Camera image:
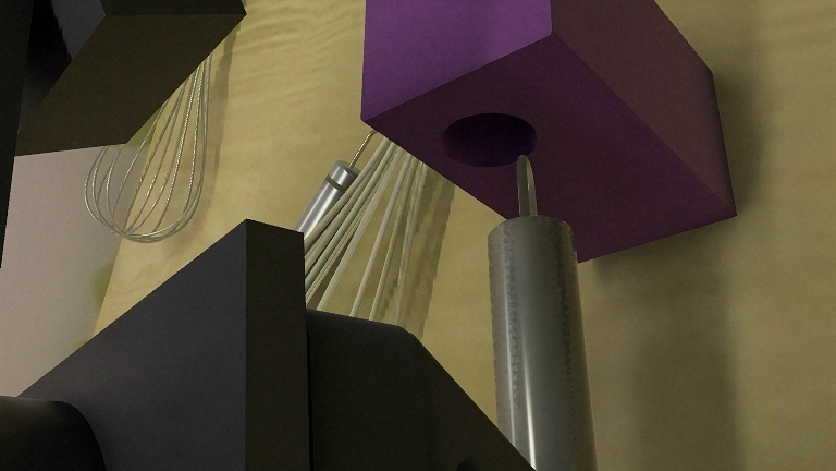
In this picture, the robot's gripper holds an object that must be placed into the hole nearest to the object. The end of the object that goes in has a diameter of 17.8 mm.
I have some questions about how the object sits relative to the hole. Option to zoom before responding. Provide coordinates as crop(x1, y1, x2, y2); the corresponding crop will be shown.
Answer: crop(350, 10, 740, 400)
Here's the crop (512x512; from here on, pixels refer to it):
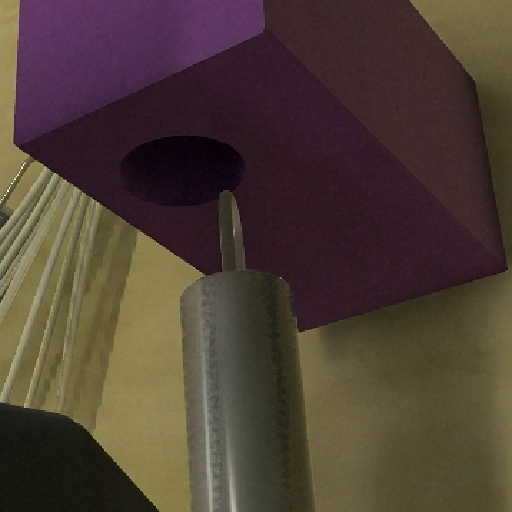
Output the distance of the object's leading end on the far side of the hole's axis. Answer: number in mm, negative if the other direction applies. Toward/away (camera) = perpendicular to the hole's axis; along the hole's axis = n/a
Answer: 3.5
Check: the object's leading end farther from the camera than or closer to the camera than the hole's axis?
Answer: farther
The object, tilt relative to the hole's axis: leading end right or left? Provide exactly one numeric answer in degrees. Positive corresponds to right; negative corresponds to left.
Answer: -1
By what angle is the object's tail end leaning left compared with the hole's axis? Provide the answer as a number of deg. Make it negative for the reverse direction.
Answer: -1
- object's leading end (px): x=228, y=195
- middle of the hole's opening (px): x=181, y=172
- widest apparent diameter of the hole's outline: 128 px
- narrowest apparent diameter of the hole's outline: 70 px
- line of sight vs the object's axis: 58 degrees
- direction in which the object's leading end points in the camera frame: [-0.01, -0.88, 0.47]
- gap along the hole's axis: 2.6 mm
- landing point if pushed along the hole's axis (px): x=227, y=182
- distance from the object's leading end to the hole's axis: 8.2 mm
